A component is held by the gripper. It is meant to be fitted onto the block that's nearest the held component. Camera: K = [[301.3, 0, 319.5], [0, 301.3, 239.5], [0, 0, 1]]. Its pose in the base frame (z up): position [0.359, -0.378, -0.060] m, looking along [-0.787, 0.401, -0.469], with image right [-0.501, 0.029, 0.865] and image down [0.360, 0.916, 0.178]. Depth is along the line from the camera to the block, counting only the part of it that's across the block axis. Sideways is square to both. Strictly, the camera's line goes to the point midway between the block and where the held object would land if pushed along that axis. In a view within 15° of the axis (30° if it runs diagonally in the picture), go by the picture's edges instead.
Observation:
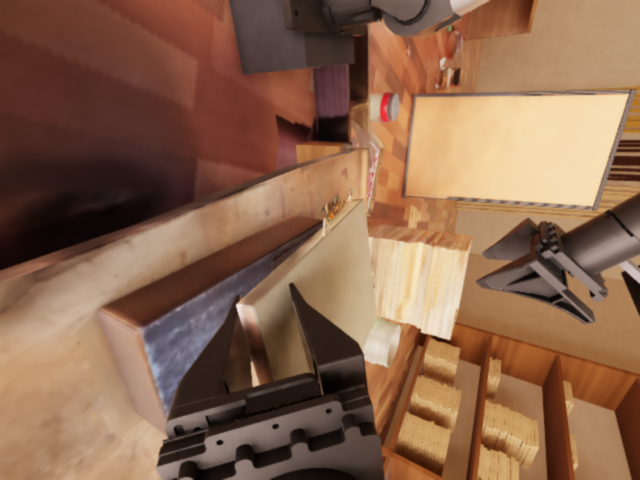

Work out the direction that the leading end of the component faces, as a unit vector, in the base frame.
[0.12, 0.13, -0.98]
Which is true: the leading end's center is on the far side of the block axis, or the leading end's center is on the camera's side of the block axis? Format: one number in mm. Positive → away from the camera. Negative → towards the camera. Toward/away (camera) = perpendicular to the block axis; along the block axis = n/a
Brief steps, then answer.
Leading end at (328, 311), block at (267, 302)
Gap along the axis ≈ 54.0 mm
Pushed straight on, it lands at (282, 296)
Its miss has a component of 12.7 px away from the camera
Scale that way ≈ 0.54 px/mm
Offset = 12.7 / 0.54 = 23.5 mm
Final answer: 23.5
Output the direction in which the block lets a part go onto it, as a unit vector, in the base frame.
[0.00, 0.00, -1.00]
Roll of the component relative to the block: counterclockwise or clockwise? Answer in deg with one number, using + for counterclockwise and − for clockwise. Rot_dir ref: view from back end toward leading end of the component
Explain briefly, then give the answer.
Across its leading end, its midline runs from (314, 233) to (339, 375)
Matched to the block, that would run from (315, 232) to (338, 377)
So it's rolled about 1° counterclockwise
Final answer: 1
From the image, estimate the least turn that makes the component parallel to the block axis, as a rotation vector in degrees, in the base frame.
[-8, 7, 0]
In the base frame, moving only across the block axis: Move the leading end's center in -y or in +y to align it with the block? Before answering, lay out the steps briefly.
Move down in the image ≈ 10.1 mm, along [0.67, 0.74, 0.00]
Move away from the camera ≈ -23.4 mm, along [-0.74, 0.67, 0.00]
y: 10.1 × 0.74 + -23.4 × 0.67 = -8.2 mm
Final answer: -y
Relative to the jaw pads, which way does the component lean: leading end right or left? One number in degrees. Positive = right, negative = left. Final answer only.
-55
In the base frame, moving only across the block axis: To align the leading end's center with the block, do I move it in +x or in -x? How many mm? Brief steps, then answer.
Move down in the image ≈ 10.1 mm, along [0.67, 0.74, 0.00]
Move away from the camera ≈ -23.4 mm, along [-0.74, 0.67, 0.00]
x: 10.1 × 0.67 + -23.4 × -0.74 = 24.1 mm
Final answer: +x, 24.1 mm
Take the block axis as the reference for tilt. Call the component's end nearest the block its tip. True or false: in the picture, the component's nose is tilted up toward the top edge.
False
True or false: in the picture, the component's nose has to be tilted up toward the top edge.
True
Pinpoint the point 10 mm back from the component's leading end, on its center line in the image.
(337, 312)
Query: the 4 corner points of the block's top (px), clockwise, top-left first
(134, 331), (325, 217), (326, 289), (171, 443)
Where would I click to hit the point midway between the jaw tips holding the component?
(267, 296)
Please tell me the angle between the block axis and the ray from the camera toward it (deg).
56°
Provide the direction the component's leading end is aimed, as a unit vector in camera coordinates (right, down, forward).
[-0.91, -0.01, 0.43]
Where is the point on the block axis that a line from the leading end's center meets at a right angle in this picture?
(315, 318)
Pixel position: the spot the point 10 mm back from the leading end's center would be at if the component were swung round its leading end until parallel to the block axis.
(337, 314)
